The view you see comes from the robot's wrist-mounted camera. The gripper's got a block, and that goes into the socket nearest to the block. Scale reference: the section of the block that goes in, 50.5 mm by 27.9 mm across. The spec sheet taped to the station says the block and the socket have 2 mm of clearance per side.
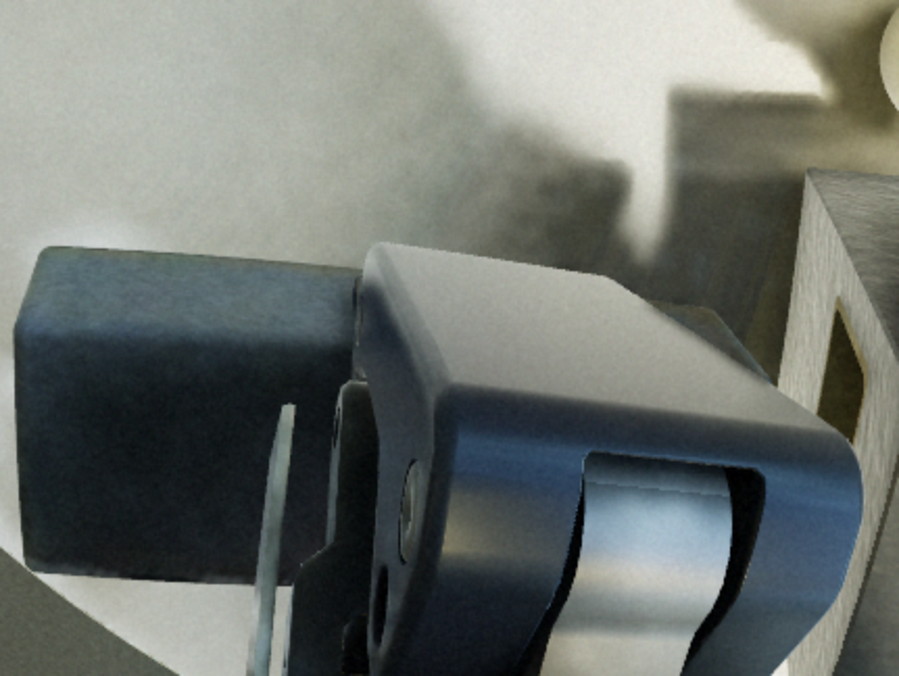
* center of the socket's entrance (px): (826, 463)
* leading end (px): (702, 450)
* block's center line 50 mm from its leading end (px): (460, 437)
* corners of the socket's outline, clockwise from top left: (836, 303), (866, 382), (807, 619), (794, 523)
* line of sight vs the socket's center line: 78 degrees
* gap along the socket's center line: 25 mm
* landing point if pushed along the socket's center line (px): (826, 460)
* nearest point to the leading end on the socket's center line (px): (701, 453)
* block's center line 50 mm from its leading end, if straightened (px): (453, 430)
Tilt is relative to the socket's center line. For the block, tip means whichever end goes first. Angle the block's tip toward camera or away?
toward
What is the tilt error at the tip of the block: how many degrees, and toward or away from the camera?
27° away from the camera
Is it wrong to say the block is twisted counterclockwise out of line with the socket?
Yes
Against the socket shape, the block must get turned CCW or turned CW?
CCW
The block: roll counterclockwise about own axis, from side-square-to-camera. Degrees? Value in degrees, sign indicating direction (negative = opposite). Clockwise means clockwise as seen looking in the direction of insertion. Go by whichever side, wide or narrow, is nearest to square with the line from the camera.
-36
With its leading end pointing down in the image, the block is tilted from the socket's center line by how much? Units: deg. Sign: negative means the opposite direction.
-1
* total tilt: 27 degrees
